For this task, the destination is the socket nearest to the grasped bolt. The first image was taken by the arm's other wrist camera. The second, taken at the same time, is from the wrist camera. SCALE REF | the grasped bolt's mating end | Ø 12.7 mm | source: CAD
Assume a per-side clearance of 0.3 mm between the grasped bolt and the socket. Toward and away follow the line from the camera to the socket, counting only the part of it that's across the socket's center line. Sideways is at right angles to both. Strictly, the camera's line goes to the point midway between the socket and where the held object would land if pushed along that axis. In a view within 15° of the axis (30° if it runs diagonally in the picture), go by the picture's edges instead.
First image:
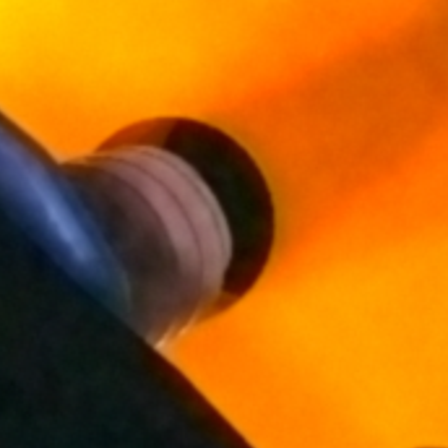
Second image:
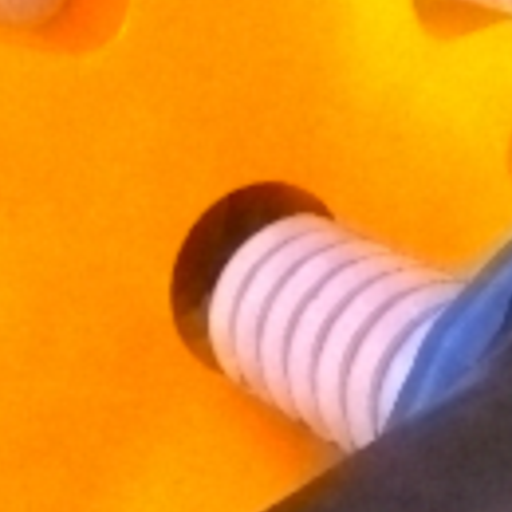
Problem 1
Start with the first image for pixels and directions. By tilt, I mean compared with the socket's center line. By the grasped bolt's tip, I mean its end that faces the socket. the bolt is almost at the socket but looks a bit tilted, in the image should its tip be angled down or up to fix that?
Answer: its tip should be angled down.

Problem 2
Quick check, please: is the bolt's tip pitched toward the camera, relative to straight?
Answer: Yes
